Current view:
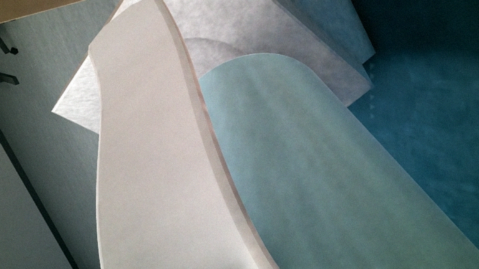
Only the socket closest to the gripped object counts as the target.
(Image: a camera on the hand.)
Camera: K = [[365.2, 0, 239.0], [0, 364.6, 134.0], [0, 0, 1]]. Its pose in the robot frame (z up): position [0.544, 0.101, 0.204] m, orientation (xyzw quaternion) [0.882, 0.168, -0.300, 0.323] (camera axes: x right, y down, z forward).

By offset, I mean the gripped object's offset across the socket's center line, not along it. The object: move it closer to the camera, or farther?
Farther

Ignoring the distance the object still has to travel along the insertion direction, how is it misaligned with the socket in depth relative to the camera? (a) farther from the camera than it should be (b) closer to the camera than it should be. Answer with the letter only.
b

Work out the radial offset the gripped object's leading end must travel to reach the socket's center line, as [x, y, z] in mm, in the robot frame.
[-16.5, -14.0, 15.4]

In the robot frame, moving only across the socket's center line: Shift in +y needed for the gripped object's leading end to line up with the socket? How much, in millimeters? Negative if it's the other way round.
-14.0

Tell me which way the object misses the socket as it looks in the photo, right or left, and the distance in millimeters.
Right, 23.8 millimeters

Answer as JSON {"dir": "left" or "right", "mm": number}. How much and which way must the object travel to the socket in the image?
{"dir": "left", "mm": 23.8}

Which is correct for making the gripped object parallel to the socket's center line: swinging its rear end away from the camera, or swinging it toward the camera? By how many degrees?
away, 1.6°

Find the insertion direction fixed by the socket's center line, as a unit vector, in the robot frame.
[-0.68, 0.00, -0.73]

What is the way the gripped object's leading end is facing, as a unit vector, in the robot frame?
[-0.79, -0.04, -0.61]

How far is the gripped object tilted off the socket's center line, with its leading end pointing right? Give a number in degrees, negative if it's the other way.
-9.6

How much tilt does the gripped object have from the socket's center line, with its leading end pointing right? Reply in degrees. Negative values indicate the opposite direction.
-9.6
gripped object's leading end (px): [251, 119]
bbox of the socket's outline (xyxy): [127, 38, 270, 151]
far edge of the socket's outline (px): [204, 151]
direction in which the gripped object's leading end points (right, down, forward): [-0.22, -0.64, 0.74]
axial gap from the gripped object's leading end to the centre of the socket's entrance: 28.9 mm
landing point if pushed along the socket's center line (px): [247, 81]
